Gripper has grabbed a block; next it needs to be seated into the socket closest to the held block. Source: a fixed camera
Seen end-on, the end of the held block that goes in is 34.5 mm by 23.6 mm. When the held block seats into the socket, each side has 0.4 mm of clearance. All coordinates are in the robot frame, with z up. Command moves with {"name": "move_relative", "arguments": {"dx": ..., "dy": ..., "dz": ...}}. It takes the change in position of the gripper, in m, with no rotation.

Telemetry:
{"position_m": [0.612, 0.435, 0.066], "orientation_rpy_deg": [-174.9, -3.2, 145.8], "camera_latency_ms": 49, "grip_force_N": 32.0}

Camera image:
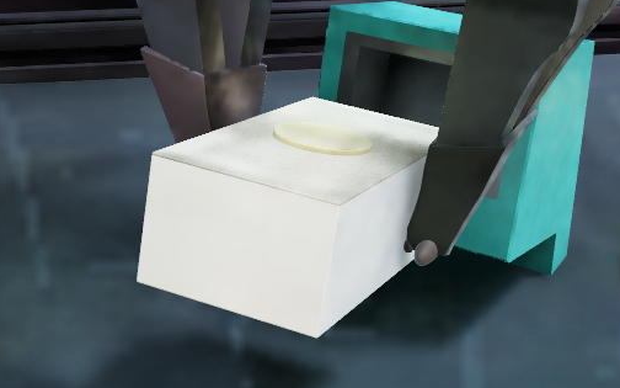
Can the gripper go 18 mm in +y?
{"name": "move_relative", "arguments": {"dx": 0.000, "dy": 0.018, "dz": 0.000}}
